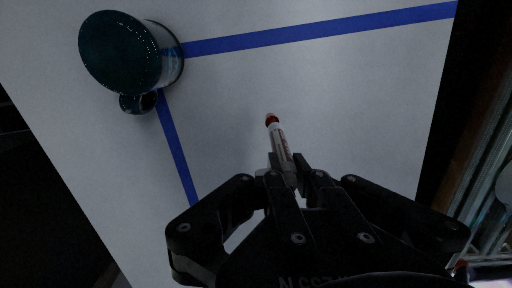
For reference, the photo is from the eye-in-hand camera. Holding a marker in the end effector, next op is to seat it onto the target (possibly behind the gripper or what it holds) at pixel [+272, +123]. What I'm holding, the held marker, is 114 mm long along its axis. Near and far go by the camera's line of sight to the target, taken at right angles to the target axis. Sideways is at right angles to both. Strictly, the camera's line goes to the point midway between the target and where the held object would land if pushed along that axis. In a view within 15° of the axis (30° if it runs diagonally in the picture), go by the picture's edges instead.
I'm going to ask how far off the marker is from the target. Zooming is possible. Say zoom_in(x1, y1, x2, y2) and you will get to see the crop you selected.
zoom_in(220, 70, 320, 170)
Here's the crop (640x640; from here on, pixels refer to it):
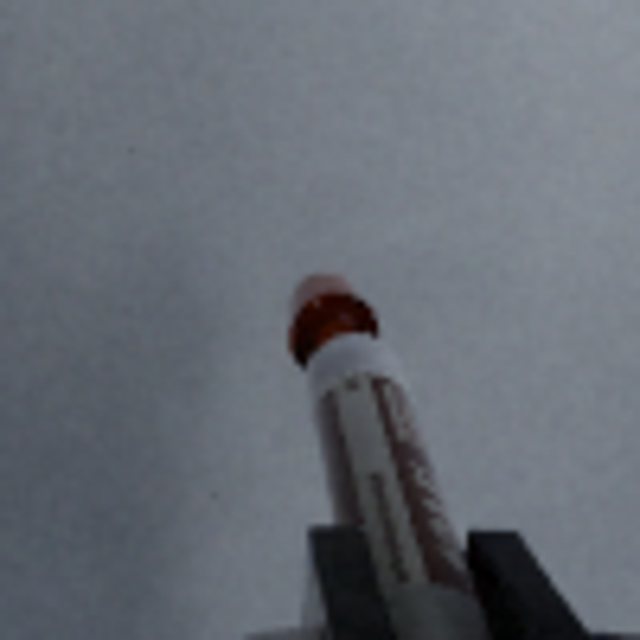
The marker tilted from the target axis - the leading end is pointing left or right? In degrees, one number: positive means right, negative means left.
3
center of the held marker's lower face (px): [352, 376]
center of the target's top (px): [338, 343]
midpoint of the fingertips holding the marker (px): [406, 595]
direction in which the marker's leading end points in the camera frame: [-0.03, -0.49, 0.87]
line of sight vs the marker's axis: 26°
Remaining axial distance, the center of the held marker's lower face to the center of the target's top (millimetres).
Can't tell exactly from this far: probably 9 to 36 mm. A closer look would settle it.
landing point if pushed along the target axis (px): [339, 342]
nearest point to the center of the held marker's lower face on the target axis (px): [351, 378]
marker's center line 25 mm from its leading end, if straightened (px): [371, 426]
